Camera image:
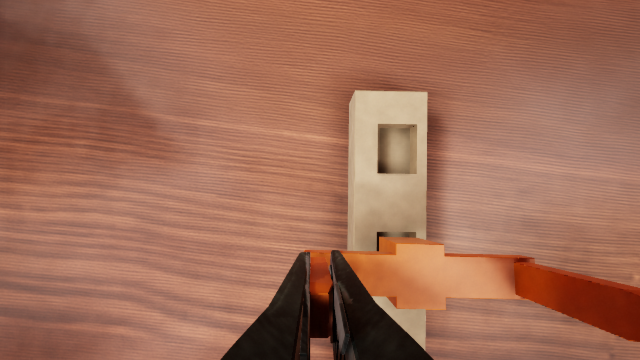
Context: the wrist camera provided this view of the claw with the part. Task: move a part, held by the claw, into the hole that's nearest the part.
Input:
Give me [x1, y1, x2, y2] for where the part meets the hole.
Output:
[340, 140, 560, 360]
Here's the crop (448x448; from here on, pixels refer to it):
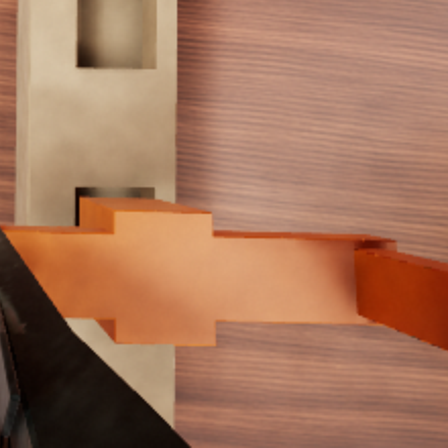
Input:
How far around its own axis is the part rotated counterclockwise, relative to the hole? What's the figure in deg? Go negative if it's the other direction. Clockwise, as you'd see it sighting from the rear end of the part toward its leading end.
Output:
-1
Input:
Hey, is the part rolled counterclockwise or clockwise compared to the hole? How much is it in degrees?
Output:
clockwise, 1°
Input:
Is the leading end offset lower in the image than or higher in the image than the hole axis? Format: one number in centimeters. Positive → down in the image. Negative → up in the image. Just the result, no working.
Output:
0.1
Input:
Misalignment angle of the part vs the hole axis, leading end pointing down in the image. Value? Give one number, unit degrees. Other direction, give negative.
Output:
6
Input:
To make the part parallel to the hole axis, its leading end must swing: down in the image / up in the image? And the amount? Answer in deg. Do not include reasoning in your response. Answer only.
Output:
up, 6°
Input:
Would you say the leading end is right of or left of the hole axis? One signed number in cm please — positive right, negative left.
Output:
-0.1
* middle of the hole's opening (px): (114, 238)
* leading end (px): (118, 250)
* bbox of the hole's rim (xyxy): [73, 186, 155, 289]
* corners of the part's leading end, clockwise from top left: (78, 196), (157, 198), (159, 304), (78, 302)
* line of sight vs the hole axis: 23°
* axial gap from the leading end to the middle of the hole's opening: 0.7 cm
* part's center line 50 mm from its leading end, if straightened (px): (208, 335)
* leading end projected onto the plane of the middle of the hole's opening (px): (111, 242)
